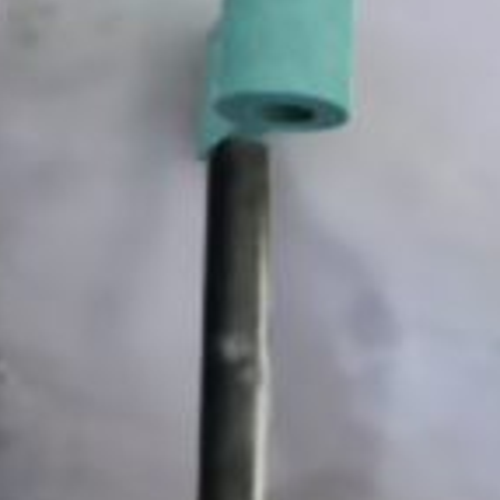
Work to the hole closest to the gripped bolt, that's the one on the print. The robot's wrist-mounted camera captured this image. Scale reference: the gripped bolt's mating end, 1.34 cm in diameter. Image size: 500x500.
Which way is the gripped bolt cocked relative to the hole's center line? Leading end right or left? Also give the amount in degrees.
3° left
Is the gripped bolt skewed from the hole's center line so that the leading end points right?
no
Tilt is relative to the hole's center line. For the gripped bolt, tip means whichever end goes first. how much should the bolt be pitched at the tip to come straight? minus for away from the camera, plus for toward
+16°
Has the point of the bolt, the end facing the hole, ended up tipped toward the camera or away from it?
Away from it
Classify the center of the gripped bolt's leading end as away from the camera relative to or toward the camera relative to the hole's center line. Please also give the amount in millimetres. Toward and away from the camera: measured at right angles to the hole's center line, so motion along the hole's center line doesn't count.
Hard to tell from this view: probably between 9.0 mm toward and 3.0 mm away. I'd look again from closer, or from another side.
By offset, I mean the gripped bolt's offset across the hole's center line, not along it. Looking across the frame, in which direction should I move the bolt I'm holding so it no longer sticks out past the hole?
To the right.
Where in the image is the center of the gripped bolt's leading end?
(238, 151)
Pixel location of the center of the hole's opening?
(281, 113)
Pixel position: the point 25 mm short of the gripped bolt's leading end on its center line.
(237, 258)
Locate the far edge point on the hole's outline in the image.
(280, 122)
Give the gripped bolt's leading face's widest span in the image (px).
63
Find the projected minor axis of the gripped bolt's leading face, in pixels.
31
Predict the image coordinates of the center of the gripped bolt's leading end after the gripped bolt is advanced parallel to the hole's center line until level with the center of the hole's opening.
(242, 103)
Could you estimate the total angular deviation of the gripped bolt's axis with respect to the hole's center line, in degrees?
16
